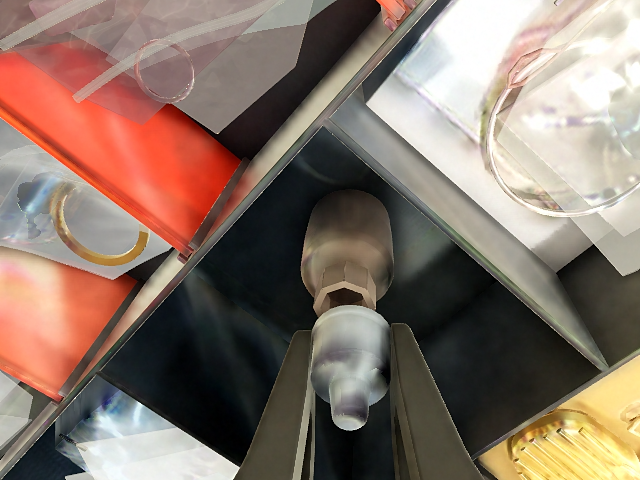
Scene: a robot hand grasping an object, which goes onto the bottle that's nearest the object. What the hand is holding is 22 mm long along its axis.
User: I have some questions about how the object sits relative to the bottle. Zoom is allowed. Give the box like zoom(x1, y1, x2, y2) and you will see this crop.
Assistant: zoom(200, 230, 450, 480)
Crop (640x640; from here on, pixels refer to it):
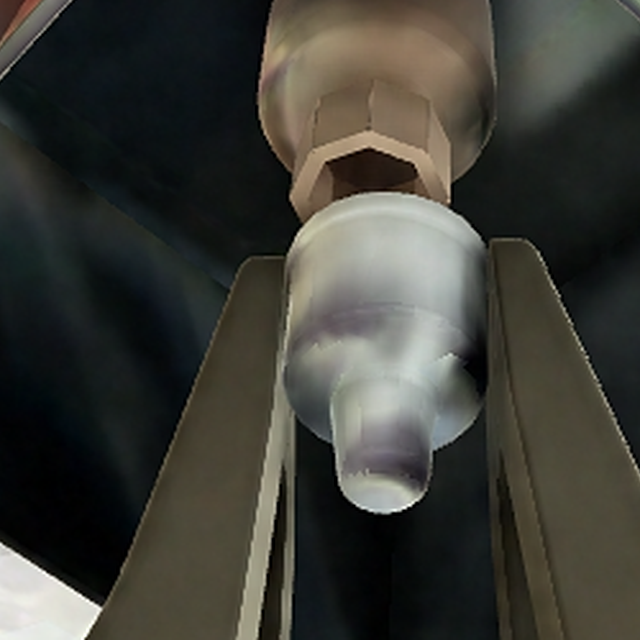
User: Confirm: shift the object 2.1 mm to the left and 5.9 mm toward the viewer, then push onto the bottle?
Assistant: Not yet. Swing the object's rear end 6° toward the viewer, pivoting on its leading end. Then make that move, and guide it straight on.
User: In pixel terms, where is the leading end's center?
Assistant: (390, 270)
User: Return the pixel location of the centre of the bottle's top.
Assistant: (369, 199)
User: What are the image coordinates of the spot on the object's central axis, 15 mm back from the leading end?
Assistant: (386, 413)
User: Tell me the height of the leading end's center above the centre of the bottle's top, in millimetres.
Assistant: 1.2
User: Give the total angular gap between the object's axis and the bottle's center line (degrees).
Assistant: 6
